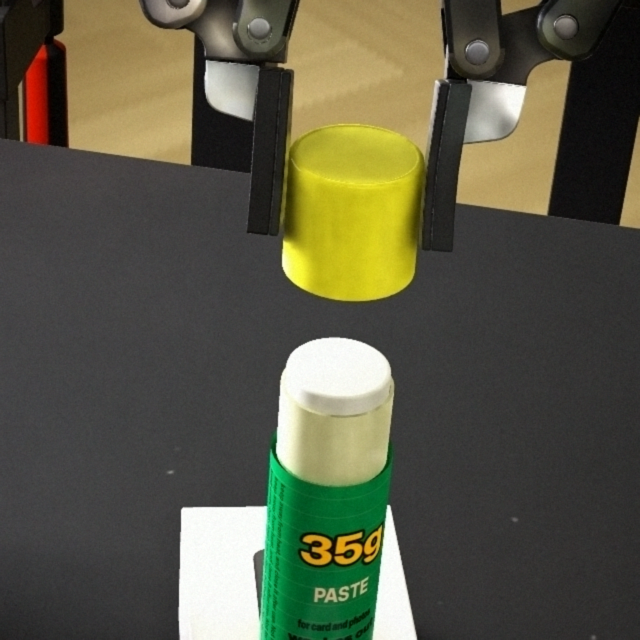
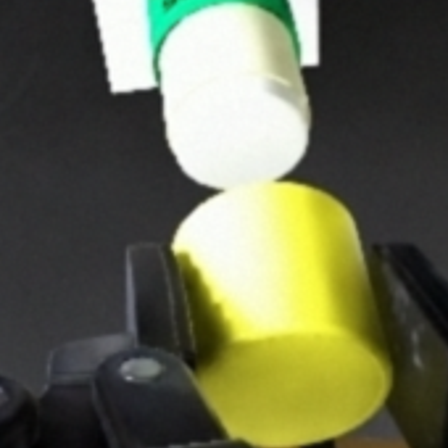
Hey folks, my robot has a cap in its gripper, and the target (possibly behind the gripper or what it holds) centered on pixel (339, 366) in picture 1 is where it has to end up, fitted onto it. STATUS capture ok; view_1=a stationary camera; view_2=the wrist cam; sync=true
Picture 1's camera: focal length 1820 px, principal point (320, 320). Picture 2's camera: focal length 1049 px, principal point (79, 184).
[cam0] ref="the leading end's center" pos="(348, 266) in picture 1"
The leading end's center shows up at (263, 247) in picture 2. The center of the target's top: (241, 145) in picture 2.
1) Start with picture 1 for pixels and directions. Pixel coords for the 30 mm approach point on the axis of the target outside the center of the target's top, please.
(348, 259)
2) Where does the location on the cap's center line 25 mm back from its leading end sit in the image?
(355, 169)
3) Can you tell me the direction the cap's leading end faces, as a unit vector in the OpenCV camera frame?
[-0.06, 0.84, 0.54]
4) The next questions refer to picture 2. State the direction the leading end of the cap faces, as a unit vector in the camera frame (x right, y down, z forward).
[0.00, -0.69, 0.73]
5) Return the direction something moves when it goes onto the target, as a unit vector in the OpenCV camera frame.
[-0.01, -0.70, 0.71]
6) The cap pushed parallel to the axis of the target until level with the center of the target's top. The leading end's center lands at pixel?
(243, 138)
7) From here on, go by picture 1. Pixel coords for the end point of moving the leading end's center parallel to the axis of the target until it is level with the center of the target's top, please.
(340, 362)
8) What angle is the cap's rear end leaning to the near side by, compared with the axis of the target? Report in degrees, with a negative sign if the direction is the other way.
-1
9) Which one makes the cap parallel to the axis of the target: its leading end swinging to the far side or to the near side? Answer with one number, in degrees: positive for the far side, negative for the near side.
1
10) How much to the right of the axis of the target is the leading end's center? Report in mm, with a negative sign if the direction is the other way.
0.1
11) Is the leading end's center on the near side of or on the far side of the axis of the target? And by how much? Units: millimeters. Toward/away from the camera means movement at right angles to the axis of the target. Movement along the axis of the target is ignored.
Far side, 1.7 mm
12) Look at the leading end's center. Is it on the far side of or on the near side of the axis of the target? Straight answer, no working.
Far side
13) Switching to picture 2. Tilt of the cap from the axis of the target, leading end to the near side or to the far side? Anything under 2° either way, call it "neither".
neither
